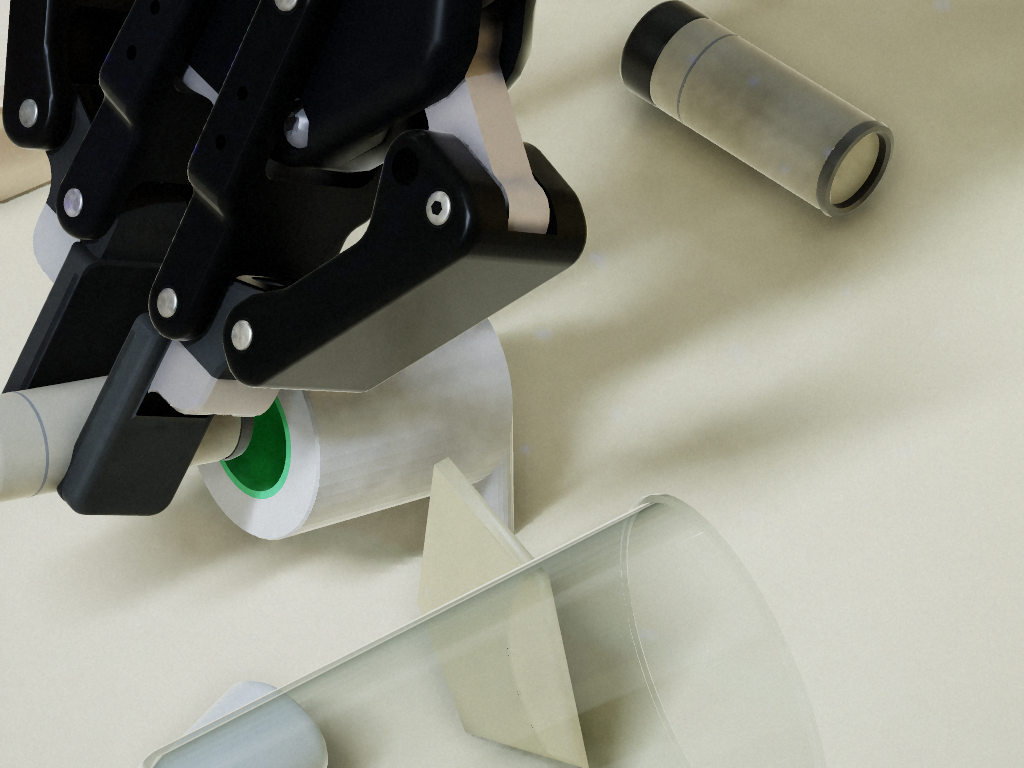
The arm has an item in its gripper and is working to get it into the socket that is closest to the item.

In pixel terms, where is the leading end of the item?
(226, 407)

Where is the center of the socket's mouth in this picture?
(249, 431)

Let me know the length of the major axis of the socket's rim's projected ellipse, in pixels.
122 px

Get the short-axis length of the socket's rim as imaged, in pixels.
68 px

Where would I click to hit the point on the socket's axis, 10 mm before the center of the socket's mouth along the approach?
(203, 443)

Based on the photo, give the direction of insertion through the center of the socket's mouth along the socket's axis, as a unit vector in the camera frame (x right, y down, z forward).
[0.76, -0.21, 0.61]

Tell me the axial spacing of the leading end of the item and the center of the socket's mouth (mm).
4.3 mm

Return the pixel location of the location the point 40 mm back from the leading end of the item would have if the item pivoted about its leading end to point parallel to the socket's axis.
(34, 457)

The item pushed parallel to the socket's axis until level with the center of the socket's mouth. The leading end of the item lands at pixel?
(245, 402)

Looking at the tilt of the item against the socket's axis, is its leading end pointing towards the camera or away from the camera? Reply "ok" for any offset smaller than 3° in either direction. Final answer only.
ok

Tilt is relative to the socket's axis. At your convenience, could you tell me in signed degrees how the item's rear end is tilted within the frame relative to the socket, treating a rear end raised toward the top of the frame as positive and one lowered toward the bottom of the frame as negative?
+4°

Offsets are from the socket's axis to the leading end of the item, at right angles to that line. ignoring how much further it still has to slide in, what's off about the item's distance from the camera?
it's too close

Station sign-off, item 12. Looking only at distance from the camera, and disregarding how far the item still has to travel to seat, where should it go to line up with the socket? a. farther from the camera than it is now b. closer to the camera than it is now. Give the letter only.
a

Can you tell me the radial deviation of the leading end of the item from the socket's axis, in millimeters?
5.3 mm
